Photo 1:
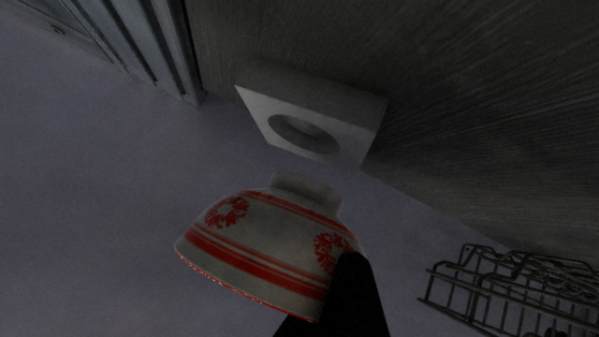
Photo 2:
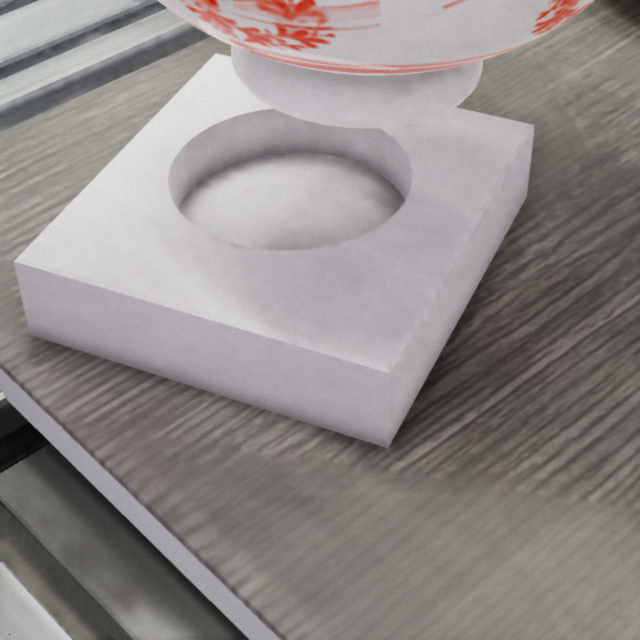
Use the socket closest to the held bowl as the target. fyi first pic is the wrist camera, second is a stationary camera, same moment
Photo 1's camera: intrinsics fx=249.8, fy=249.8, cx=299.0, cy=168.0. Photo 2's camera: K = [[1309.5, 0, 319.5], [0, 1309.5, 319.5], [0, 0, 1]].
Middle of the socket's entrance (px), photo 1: (303, 136)
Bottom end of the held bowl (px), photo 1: (308, 186)
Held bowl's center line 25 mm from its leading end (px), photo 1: (293, 223)
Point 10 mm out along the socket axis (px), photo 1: (297, 149)
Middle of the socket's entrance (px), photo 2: (290, 173)
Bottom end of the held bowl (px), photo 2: (355, 68)
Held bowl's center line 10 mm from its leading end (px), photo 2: (358, 22)
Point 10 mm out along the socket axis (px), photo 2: (288, 135)
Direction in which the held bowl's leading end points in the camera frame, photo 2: [-0.04, 0.78, 0.63]
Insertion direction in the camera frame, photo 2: [0.02, 0.74, 0.67]
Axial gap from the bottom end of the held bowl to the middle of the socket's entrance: 30.9 mm
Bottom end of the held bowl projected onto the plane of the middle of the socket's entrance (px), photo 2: (355, 194)
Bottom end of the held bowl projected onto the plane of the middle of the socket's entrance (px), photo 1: (325, 145)
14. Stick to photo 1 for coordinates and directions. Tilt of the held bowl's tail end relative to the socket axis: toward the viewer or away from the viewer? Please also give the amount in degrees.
Toward, 4°
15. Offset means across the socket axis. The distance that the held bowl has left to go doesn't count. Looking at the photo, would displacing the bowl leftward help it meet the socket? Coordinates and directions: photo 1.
Yes
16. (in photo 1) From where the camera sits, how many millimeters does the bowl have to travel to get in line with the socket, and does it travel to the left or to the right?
16.1 mm, to the left
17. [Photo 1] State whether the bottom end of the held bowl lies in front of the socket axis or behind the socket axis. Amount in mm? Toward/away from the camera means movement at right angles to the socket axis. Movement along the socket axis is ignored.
In front, 1.4 mm
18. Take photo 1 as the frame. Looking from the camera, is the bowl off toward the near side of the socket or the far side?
Near side
